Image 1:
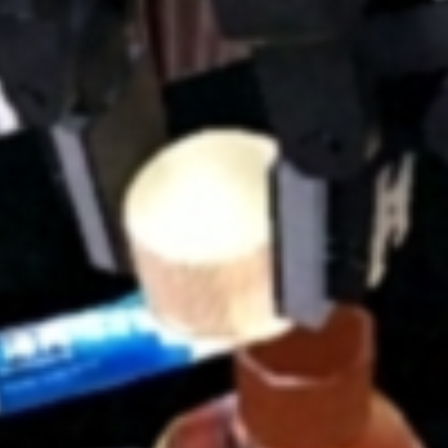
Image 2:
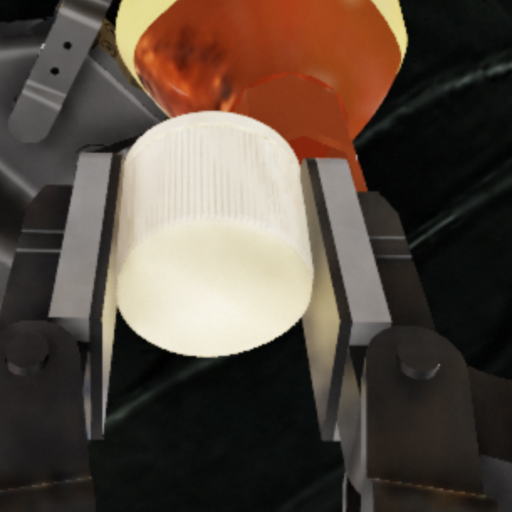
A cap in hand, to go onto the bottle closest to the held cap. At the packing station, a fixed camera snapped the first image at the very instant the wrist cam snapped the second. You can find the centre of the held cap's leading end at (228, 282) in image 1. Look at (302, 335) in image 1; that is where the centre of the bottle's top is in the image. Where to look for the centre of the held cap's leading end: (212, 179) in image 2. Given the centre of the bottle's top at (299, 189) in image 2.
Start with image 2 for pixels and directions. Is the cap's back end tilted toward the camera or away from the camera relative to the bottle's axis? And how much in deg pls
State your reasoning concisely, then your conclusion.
If it were straight, the cap would be seen about 33° from end-on
It's seen about 41° from end-on
Its back end leans 41 - 33 = 8° away from the camera, so its leading end points toward the camera
So: Away, 8°
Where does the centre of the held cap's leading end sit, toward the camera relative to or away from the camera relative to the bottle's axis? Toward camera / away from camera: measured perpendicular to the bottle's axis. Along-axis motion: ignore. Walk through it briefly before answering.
Image 2: leading end at (212, 179), bottle at (299, 189)
Image 1: leading end at (228, 282), bottle at (302, 335)
Let g be the gap along the axis, d the offset away from image 2's camera, and s the offset to the right in image 2
s ≈ -14.8 mm
In image 2 it looks -4.5 mm out along the axis: 0.56 g + 0.82 d + 0.06 s = -4.5
In image 1 it looks 9.9 mm out along the axis: 0.66 g - 0.74 d - 0.16 s = 9.9
Solving: g = 3.7 mm, d = -6.9 mm
So: Toward
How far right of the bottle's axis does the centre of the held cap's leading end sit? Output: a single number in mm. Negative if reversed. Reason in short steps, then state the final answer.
Leading end at (212, 179), bottle at (299, 189)
Gap along the axis ≈ 3.8 mm
Pushed straight on, it lands at (211, 167)
Its miss has a component of 83.8 px left
Scale that way ≈ 5.67 px/mm
Offset = 83.8 / 5.67 = 14.8 mm
So: -14.8
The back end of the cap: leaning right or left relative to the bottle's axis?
Left
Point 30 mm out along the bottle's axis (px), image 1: (305, 210)
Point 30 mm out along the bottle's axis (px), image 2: (323, 304)
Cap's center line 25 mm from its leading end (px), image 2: (215, 293)
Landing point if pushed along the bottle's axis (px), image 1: (229, 296)
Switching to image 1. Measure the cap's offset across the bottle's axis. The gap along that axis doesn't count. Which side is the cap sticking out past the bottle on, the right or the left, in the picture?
left
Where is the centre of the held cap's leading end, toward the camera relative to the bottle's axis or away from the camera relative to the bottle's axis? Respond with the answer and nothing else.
Away
